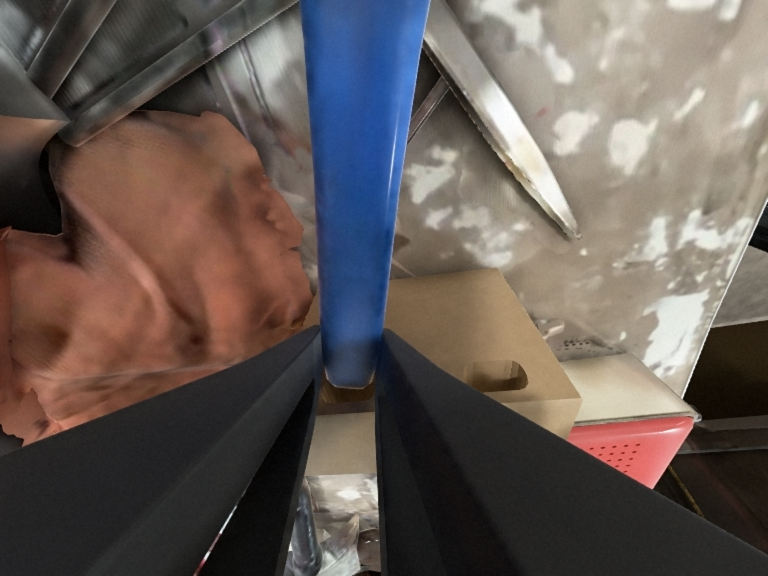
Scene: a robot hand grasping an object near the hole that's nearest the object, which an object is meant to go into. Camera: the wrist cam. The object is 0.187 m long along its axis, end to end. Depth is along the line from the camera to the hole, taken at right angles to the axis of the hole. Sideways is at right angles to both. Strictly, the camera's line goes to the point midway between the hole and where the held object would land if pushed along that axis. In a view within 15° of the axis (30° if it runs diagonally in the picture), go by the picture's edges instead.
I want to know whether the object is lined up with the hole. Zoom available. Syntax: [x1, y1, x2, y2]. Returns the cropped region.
[200, 220, 430, 450]
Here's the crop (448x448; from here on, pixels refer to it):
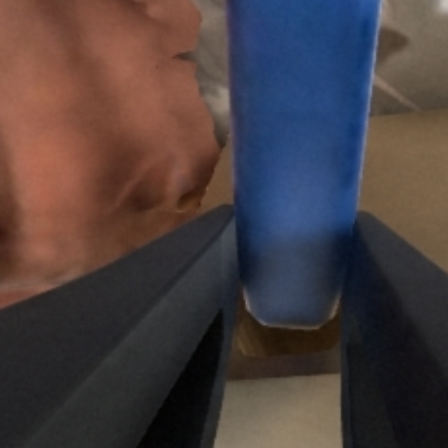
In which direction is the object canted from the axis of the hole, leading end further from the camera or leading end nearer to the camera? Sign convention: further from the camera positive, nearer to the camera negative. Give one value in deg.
13
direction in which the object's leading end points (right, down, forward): [-0.11, 0.75, 0.65]
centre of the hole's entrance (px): (291, 324)
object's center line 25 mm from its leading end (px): (296, 216)
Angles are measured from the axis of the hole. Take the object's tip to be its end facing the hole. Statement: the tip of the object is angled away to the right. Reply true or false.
false
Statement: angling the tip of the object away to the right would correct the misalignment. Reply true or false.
true
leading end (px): (291, 315)
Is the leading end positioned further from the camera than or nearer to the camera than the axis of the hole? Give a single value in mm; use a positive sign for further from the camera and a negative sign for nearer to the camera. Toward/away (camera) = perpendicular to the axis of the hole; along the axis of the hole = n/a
-0.4
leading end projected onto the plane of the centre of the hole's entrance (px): (295, 324)
